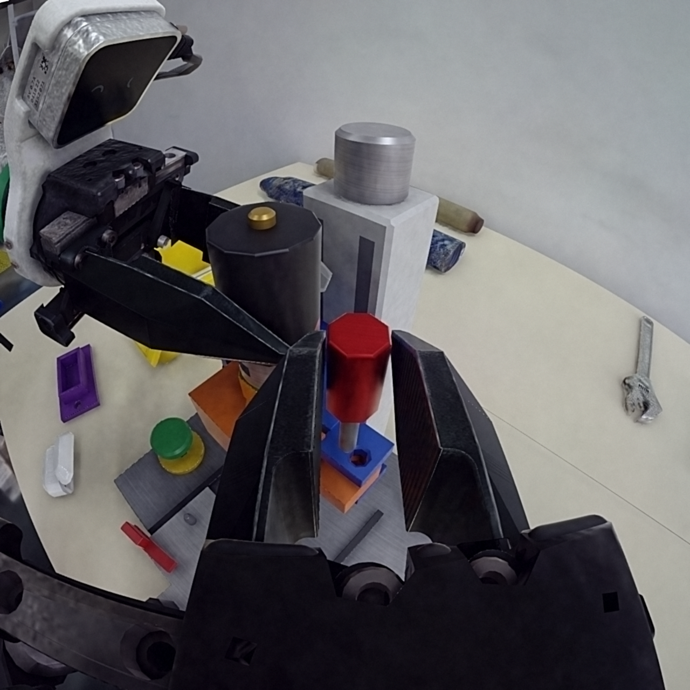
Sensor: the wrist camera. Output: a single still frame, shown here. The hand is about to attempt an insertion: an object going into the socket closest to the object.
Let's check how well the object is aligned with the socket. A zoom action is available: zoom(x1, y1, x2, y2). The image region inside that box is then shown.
zoom(310, 390, 410, 490)
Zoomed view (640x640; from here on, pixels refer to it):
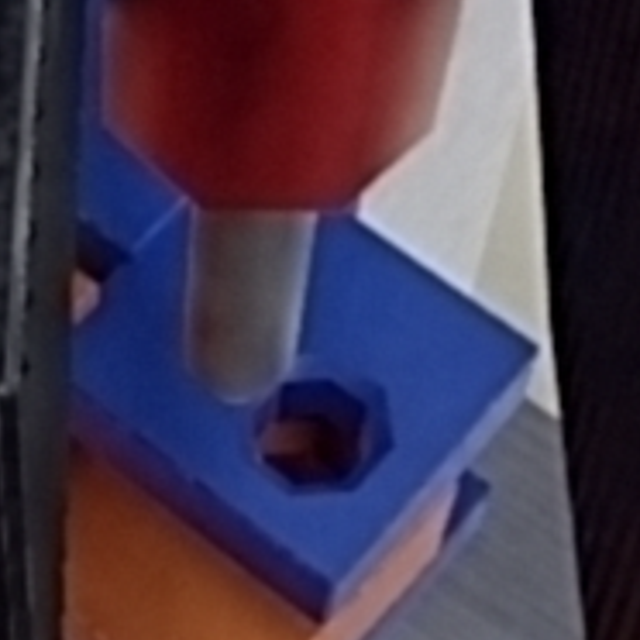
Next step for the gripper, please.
Move the object 5.1 mm right and 2.8 mm to the far side. Then guide it straight in.
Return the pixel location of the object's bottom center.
(234, 384)
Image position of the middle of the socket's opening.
(313, 423)
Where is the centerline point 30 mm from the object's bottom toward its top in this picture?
(263, 116)
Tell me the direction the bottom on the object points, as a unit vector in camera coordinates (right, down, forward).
[-0.04, 0.67, 0.74]
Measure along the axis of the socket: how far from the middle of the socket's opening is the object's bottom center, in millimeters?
9.9 mm
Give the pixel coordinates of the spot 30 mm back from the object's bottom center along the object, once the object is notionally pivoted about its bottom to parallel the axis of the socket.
(262, 110)
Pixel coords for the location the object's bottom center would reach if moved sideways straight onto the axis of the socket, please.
(326, 353)
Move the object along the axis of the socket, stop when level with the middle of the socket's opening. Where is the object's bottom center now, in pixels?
(227, 452)
